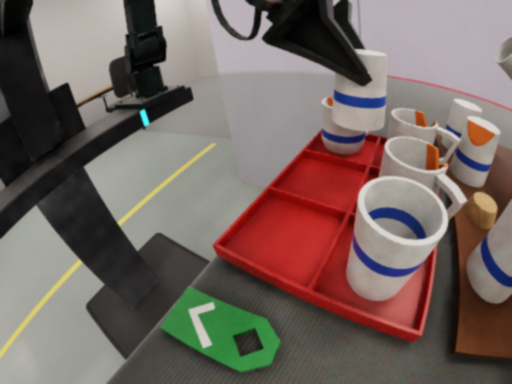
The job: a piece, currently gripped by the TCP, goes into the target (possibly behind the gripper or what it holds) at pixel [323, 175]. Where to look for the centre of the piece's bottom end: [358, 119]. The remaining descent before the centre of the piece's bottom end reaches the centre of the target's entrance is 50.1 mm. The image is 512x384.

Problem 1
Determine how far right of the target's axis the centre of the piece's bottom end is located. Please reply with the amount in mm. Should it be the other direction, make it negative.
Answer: 30.6
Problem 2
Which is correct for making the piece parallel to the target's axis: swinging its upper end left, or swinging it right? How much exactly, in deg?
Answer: left, 1 degree
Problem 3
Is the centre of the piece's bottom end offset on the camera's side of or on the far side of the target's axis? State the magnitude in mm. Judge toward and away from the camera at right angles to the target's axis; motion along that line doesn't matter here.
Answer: far side, 27.2 mm
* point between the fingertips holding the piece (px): [369, 79]
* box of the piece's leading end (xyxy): [331, 110, 384, 131]
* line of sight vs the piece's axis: 68 degrees
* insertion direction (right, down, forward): [0.13, 0.77, 0.63]
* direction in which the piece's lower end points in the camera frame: [0.12, 0.77, 0.63]
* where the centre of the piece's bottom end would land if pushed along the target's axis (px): [353, 163]
